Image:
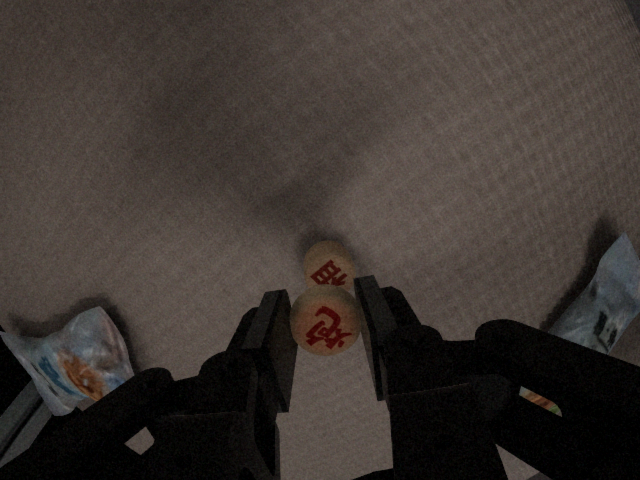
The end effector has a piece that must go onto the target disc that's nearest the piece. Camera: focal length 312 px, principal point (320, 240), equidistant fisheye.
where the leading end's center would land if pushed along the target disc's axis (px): (325, 269)
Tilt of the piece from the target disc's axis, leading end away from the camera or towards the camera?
away
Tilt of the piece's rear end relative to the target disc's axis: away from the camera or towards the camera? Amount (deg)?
8 degrees towards
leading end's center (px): (325, 313)
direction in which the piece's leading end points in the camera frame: [0.01, -0.23, 0.97]
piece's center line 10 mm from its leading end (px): (325, 327)
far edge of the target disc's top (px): (330, 299)
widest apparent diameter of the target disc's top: 50 px
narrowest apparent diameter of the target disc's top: 44 px
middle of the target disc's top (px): (330, 278)
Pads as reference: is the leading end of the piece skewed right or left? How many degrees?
0 degrees
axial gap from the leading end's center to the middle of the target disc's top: 36 mm
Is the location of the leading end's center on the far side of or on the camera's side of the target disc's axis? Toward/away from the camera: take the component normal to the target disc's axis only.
camera's side
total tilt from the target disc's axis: 8 degrees
